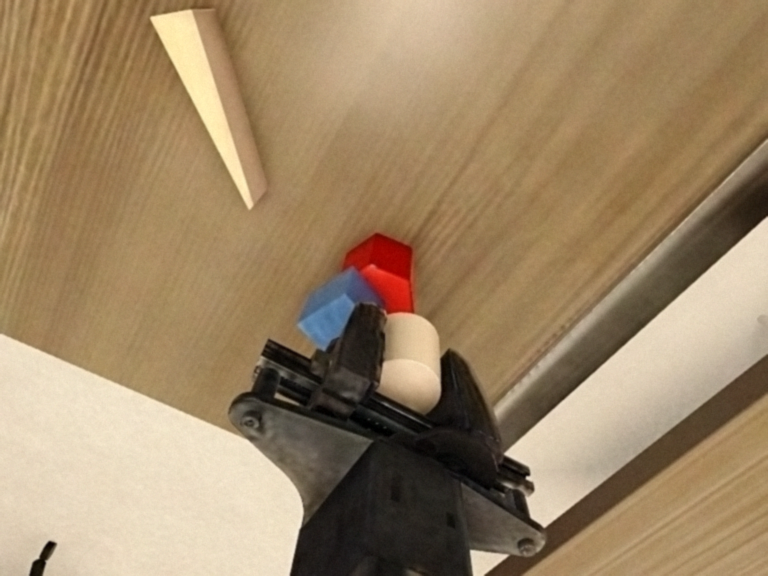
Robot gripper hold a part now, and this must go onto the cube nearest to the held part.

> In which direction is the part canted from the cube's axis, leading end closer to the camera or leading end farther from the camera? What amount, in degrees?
0.9° closer
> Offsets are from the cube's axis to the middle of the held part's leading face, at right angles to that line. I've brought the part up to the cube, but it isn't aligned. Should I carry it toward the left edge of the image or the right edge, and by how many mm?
The left edge, 28 mm
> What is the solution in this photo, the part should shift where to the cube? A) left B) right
A
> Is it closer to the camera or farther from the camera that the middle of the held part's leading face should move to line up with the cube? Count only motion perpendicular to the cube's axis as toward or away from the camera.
farther
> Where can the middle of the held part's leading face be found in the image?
[402, 342]
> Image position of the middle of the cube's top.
[339, 330]
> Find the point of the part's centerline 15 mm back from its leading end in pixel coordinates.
[400, 366]
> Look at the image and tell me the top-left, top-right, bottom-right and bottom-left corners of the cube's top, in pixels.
[295, 325], [345, 292], [383, 335], [333, 364]
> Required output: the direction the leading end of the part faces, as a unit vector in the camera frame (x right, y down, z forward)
[0.07, -0.51, 0.86]
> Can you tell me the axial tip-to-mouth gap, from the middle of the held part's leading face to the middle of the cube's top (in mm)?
29
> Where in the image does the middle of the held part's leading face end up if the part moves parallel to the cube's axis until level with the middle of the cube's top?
[404, 305]
